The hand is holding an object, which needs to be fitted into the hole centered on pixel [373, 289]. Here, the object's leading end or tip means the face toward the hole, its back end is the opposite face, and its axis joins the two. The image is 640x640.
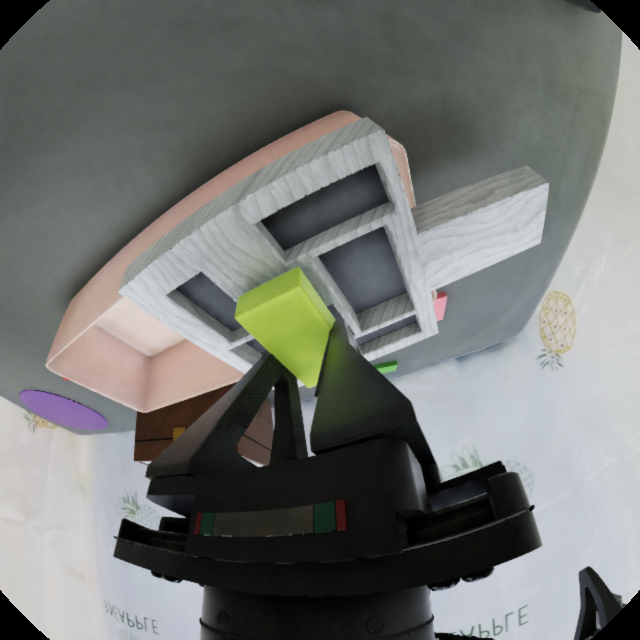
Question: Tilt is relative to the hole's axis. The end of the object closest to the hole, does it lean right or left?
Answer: It leans right.

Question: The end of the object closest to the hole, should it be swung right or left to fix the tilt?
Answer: It should be swung left.

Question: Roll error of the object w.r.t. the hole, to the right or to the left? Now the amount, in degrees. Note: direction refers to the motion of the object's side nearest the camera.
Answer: left, 1°

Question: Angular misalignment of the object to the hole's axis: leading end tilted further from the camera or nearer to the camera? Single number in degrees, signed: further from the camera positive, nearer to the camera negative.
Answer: 9

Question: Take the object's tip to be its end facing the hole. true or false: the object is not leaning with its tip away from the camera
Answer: false

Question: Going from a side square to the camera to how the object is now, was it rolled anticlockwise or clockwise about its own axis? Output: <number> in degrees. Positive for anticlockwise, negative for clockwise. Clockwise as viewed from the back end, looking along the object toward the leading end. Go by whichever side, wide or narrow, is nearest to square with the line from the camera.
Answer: 26

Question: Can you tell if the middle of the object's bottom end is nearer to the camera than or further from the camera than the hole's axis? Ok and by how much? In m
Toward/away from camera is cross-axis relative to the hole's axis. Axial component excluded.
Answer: further, 0.0031 m

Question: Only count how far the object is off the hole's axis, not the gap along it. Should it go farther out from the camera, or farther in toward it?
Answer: Farther in toward the camera, 3.1 mm.

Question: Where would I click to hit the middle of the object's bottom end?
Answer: [303, 326]

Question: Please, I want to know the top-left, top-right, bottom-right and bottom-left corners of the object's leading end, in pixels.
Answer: [236, 296], [298, 264], [356, 349], [306, 368]

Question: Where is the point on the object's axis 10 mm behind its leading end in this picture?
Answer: [304, 343]

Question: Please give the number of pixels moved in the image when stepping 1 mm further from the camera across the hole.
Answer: 1.4

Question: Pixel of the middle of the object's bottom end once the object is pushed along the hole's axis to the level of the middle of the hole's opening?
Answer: [300, 313]

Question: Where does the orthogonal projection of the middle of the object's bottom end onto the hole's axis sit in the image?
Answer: [377, 301]
